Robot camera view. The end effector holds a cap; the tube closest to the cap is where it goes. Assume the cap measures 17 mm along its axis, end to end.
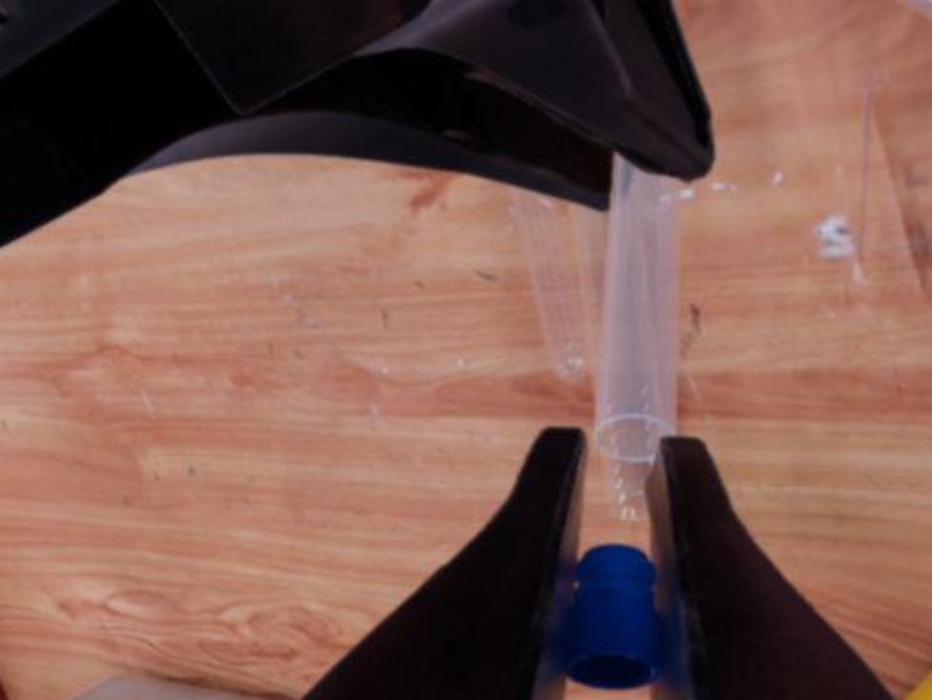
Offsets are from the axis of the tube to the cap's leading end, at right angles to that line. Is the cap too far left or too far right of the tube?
left
